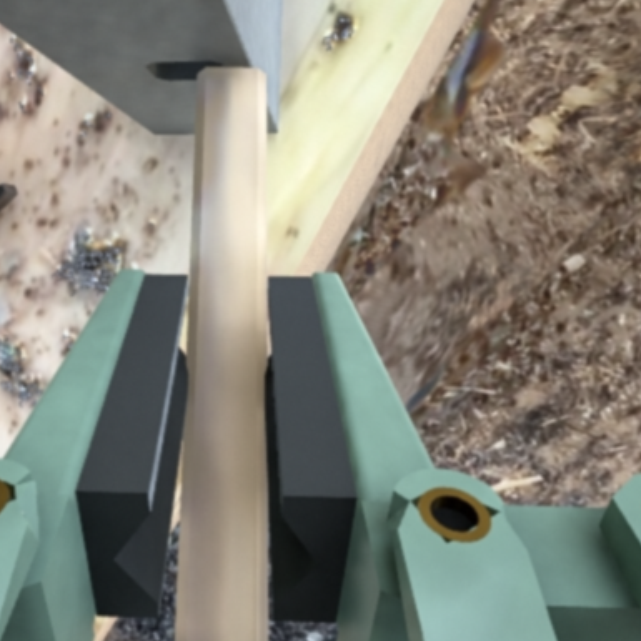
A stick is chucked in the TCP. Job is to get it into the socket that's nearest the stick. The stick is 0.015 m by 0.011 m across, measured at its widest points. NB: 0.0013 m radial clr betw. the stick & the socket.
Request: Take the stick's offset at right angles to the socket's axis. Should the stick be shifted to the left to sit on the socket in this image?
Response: Yes

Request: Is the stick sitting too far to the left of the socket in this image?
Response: No

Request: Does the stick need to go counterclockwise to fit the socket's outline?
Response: Yes

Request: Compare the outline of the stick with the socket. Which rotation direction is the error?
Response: Clockwise

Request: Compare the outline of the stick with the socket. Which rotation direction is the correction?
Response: Counterclockwise

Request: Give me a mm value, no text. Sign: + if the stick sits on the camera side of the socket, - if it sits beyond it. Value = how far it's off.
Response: 2.2

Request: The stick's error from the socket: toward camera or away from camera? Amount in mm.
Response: Toward camera, 2.2 mm.

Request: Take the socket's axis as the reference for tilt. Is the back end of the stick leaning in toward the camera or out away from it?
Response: toward

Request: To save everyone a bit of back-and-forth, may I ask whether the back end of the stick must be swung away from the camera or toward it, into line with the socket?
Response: Away
